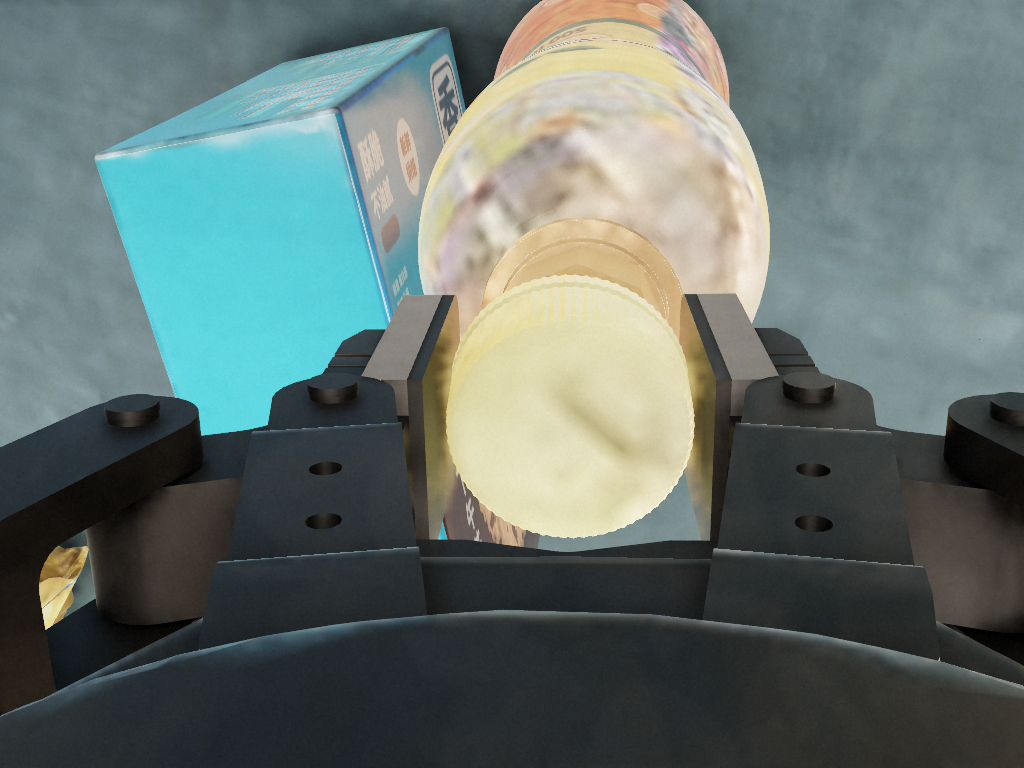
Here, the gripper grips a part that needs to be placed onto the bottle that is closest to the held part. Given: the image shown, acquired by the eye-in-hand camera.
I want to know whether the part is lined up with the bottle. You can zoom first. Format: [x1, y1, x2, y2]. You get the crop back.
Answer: [350, 200, 740, 590]
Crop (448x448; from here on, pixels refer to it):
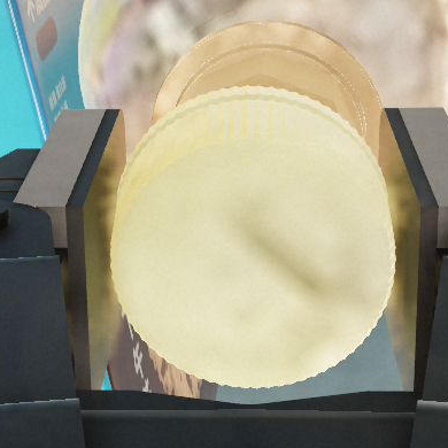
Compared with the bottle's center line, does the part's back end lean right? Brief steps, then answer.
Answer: Leading end at (251, 213)
10 mm back along its center line: (250, 252)
If it were straight, that would be at (245, 250)
The difference has a component of 6.0 px right
At about 9.5 px/mm, that's 6.0 / 9.5 = 0.6 mm
Its back end leans asin(0.6 / 10) = 3° that way, so its leading end points left
=> Yes
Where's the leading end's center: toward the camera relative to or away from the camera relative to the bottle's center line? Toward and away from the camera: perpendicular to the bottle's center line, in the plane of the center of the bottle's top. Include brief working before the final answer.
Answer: Leading end at (251, 213), bottle at (262, 168)
Gap along the axis ≈ 21.9 mm
Pushed straight on, it lands at (264, 148)
Its miss has a component of 20.3 px toward the camera
Scale that way ≈ 7.42 px/mm
Offset = 20.3 / 7.42 = 2.7 mm
=> Toward
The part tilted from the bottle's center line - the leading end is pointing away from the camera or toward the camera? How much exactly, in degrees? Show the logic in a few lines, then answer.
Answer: If it were straight, the part would be seen about 23° from end-on
It's seen about 24° from end-on
Its back end leans 24 - 23 = 1° away from the camera, so its leading end points toward the camera
=> Toward, 1°
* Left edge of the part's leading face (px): (117, 192)
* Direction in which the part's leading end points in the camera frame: [0.05, -0.40, 0.91]
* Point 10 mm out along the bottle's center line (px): (257, 197)
